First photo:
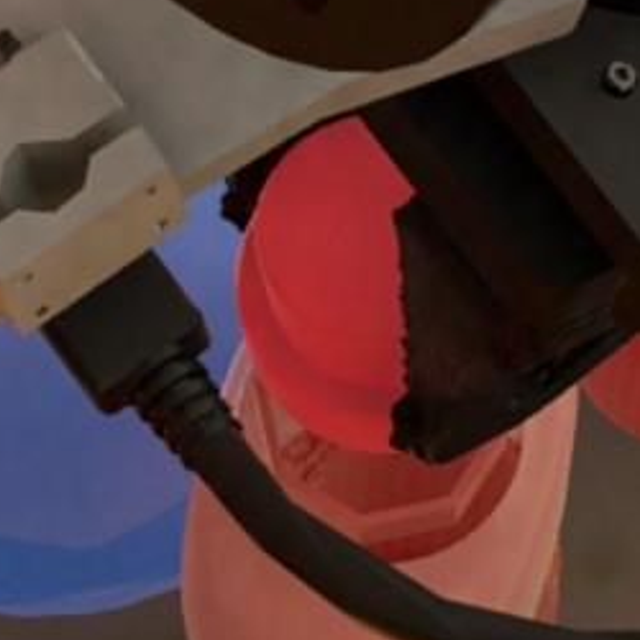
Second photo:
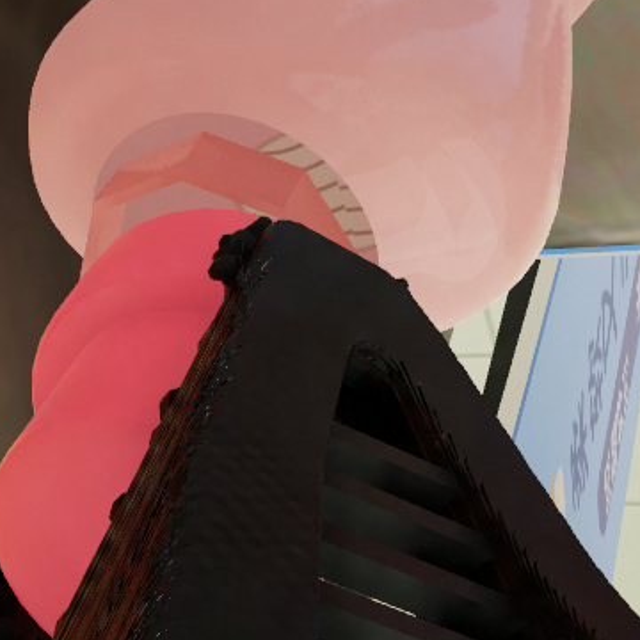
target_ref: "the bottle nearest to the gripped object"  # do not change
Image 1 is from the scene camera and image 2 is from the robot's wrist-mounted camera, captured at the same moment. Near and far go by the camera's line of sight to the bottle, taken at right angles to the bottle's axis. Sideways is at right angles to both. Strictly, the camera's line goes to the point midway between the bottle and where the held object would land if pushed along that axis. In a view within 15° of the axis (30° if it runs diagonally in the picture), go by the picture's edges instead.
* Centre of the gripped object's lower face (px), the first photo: (395, 307)
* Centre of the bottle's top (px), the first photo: (380, 405)
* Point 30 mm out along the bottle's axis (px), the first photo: (381, 328)
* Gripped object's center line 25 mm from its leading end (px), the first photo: (376, 230)
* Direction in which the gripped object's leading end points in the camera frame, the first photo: [0.09, 0.38, 0.92]
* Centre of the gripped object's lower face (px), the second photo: (241, 372)
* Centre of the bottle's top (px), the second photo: (204, 289)
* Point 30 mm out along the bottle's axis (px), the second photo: (88, 493)
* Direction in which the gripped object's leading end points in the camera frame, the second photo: [0.30, -0.33, 0.89]
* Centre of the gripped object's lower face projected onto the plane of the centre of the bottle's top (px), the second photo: (278, 296)
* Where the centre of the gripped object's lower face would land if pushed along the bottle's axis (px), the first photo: (395, 339)
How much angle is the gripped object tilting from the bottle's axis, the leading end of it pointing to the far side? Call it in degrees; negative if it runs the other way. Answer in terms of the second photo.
5
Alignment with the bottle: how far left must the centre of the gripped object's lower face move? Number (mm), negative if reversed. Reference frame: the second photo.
7.3
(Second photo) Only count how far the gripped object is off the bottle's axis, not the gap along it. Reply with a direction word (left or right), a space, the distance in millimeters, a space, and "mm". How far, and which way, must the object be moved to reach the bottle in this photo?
left 7.3 mm
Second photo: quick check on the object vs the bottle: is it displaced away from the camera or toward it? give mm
toward the camera, 4.2 mm
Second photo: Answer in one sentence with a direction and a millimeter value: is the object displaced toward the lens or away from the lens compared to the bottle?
It is displaced 4.2 mm toward the lens.
